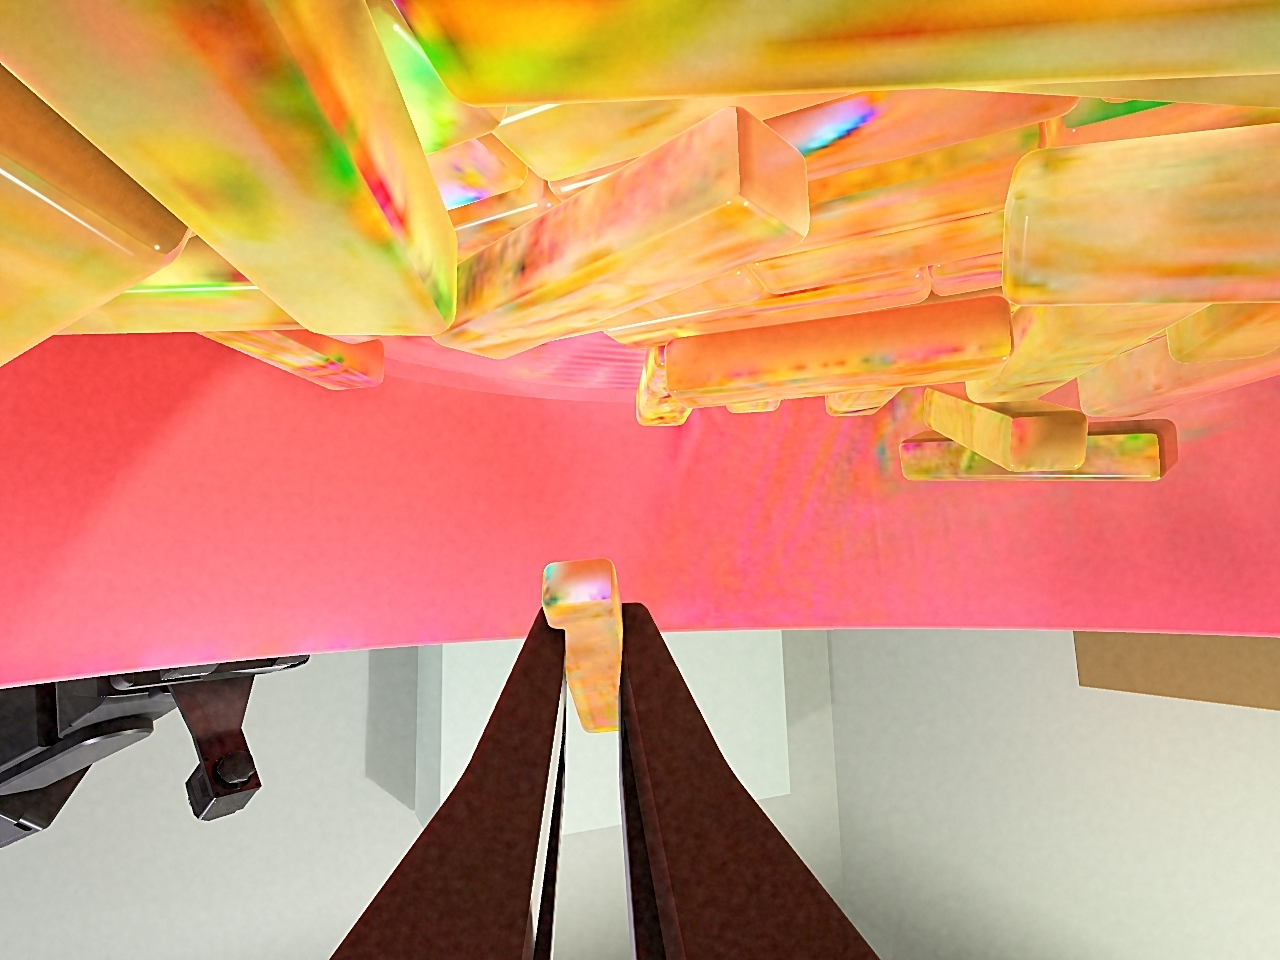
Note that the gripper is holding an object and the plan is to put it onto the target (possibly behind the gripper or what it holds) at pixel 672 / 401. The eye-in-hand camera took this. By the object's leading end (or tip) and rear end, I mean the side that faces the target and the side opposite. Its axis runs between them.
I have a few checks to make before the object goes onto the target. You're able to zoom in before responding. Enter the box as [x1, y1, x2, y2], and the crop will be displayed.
[230, 260, 910, 940]
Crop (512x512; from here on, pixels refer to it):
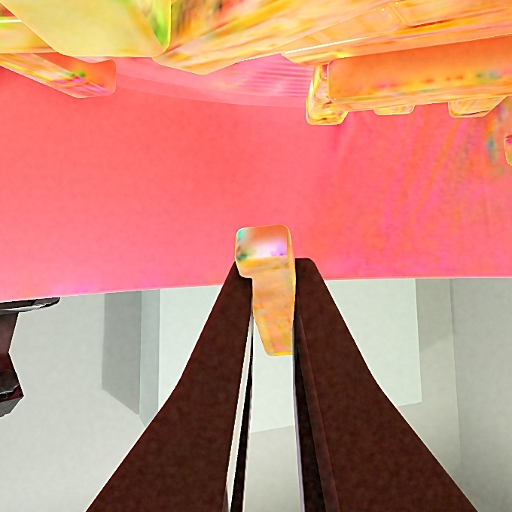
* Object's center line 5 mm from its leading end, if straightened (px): (275, 307)
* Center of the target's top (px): (333, 106)
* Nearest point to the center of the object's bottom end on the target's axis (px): (339, 277)
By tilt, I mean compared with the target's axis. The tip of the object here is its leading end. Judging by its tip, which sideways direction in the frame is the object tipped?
Left
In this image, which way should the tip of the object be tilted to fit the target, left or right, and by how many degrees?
Right, 2 degrees
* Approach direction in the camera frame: [-0.03, -0.99, 0.15]
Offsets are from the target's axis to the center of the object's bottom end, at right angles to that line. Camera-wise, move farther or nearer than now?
Farther
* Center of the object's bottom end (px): (275, 280)
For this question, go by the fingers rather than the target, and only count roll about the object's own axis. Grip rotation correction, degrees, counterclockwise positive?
-9°
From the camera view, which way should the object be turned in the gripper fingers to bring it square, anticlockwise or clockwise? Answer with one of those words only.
clockwise
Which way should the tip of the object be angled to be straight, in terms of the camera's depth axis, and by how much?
Toward the camera, 35°
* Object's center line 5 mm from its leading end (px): (275, 303)
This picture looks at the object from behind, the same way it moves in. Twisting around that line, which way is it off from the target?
Counterclockwise.
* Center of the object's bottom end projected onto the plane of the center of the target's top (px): (272, 102)
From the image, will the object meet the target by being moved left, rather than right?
No
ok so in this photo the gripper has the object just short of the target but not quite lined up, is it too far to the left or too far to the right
too far to the left
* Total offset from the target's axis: 13 mm
